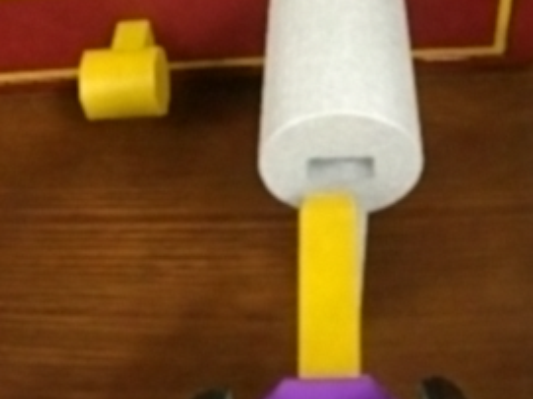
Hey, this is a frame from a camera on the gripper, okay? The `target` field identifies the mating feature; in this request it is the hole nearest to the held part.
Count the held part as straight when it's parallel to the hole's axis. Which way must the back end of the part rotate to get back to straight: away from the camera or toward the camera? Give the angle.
Toward the camera, 13°

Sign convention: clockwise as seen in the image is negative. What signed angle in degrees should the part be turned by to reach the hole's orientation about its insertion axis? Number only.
-6

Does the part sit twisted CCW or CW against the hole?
It sits twisted 6° CCW.

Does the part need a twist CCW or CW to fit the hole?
It needs a 6° twist CW.

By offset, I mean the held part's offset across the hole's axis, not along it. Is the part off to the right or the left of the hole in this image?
The left

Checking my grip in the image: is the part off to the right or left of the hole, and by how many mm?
Left, 2 mm
